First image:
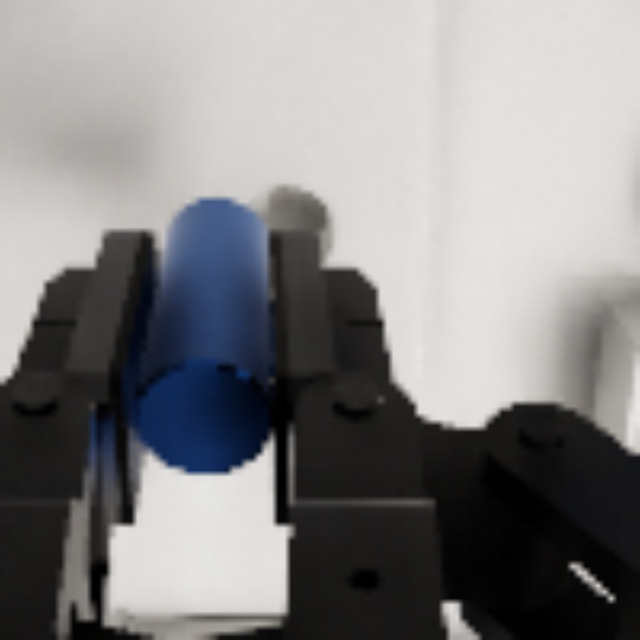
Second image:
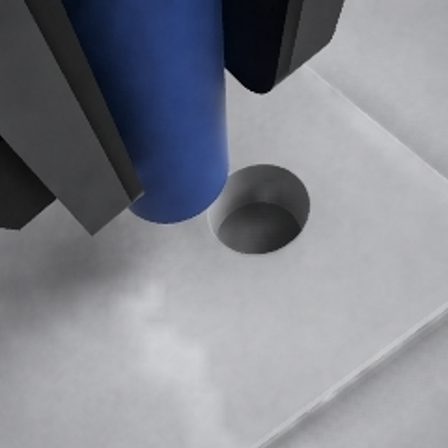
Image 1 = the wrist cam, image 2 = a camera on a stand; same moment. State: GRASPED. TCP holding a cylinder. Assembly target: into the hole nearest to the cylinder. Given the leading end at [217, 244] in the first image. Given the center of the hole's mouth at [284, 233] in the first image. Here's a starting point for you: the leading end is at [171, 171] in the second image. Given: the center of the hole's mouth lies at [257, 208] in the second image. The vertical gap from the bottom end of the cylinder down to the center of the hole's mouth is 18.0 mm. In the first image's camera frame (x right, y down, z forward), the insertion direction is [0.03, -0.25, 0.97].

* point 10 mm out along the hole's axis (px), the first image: [286, 255]
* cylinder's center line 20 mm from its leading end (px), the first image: [212, 304]
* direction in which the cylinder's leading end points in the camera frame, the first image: [0.02, -0.30, 0.95]
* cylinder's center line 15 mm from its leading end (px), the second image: [150, 100]
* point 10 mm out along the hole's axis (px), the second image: [256, 176]
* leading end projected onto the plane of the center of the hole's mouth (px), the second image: [189, 227]
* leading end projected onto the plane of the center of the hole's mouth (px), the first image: [221, 205]

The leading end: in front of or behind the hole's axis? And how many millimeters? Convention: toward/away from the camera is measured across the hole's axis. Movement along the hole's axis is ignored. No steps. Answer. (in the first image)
in front, 4.9 mm

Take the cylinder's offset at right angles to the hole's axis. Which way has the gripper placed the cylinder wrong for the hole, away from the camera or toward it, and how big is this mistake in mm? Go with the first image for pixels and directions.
Toward the camera, 4.9 mm.

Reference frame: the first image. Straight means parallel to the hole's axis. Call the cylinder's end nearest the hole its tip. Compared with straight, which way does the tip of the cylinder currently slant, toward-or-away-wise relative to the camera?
Toward the camera
